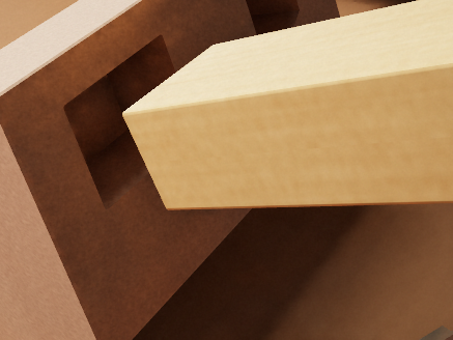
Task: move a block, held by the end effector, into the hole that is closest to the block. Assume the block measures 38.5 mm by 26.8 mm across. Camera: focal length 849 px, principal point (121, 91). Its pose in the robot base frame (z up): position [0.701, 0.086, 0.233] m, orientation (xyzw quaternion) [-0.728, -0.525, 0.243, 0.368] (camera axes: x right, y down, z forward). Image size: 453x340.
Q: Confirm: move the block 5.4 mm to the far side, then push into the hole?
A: Not yet. Swing the block's tail end 6° toward the bottom of the picture and 4° to the far side, pivoting on its leading end. Then make that move, and guide it straight in.

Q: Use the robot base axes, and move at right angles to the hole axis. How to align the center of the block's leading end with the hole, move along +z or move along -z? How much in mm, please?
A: -z, 1.4 mm

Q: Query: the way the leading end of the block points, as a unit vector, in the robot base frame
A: [-0.70, -0.44, -0.57]

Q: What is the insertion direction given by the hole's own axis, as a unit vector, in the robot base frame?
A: [-0.74, -0.48, -0.47]

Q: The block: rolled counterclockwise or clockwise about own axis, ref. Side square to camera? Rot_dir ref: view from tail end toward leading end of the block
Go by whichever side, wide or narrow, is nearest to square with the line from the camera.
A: counterclockwise

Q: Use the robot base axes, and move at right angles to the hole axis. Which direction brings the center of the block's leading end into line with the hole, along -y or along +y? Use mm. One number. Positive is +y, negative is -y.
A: 4.8

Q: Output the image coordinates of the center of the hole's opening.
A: (134, 119)

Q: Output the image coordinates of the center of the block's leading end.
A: (190, 124)

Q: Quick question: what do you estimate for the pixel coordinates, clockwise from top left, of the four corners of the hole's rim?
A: (62, 106), (161, 33), (196, 129), (106, 211)

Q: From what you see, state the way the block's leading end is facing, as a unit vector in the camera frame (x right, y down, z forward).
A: [-0.66, 0.12, 0.74]

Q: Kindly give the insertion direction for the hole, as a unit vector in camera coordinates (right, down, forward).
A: [-0.72, 0.02, 0.70]
